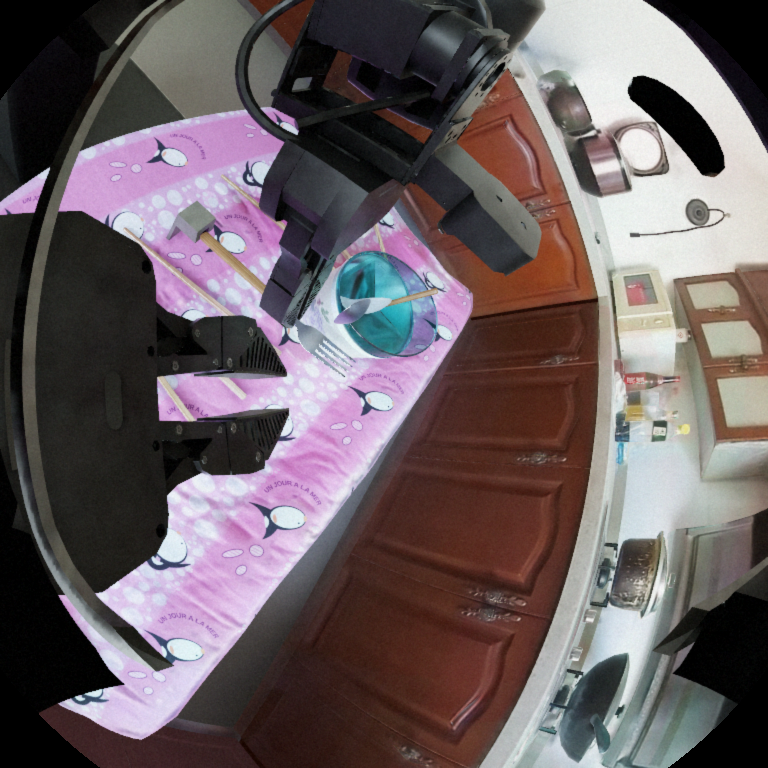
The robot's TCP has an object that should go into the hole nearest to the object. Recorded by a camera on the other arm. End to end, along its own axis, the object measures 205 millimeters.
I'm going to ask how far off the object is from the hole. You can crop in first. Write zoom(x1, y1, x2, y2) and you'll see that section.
zoom(160, 200, 260, 300)
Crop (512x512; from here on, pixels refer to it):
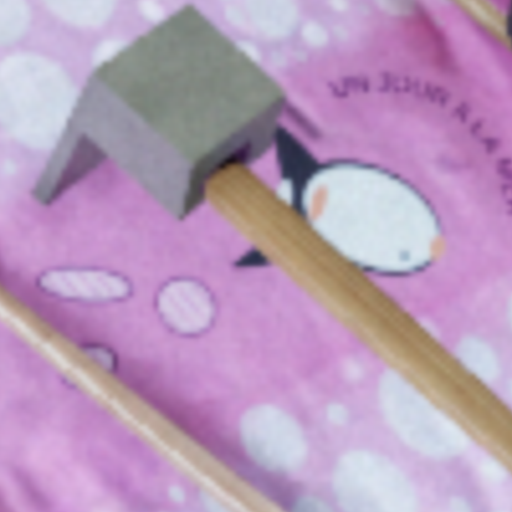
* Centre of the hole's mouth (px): [227, 167]
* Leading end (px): [218, 176]
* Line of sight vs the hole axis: 71°
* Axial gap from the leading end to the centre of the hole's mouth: 0.5 mm
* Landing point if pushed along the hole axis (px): [216, 175]
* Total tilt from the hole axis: 7°
